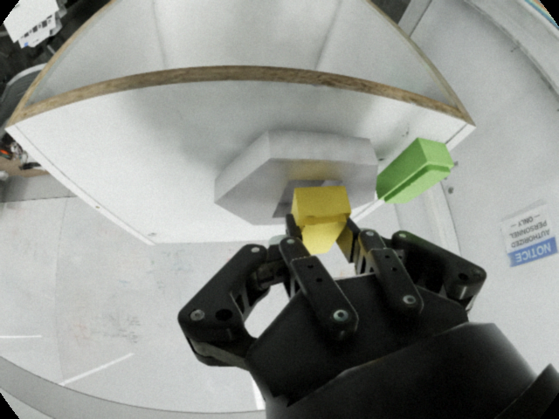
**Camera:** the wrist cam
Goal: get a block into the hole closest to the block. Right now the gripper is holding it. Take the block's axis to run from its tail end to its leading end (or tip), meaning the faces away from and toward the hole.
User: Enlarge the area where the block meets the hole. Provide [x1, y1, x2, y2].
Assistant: [260, 110, 410, 260]
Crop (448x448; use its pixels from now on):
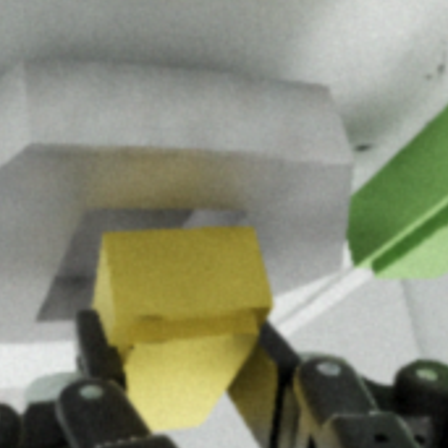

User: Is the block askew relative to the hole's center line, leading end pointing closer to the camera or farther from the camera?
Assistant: Farther

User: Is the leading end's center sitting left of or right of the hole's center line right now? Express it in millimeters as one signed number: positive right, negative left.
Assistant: 6.4

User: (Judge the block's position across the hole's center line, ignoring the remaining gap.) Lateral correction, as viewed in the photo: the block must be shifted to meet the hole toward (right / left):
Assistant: Left
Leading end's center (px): [157, 302]

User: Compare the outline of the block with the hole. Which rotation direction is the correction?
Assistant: Clockwise
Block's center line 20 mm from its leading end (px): [170, 377]
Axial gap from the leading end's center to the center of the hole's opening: 8.5 mm
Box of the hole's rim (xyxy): [34, 208, 249, 322]
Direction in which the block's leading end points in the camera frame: [-0.09, -0.88, 0.48]
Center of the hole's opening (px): [126, 274]
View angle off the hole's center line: 68.2°
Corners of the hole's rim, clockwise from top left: [85, 208], [249, 210], [153, 318], [34, 322]
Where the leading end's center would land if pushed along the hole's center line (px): [152, 270]

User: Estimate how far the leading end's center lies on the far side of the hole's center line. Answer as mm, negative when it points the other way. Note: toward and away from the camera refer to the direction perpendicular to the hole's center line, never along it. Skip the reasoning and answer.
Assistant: -0.1
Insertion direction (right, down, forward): [-0.10, -0.93, 0.35]
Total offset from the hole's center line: 6.4 mm
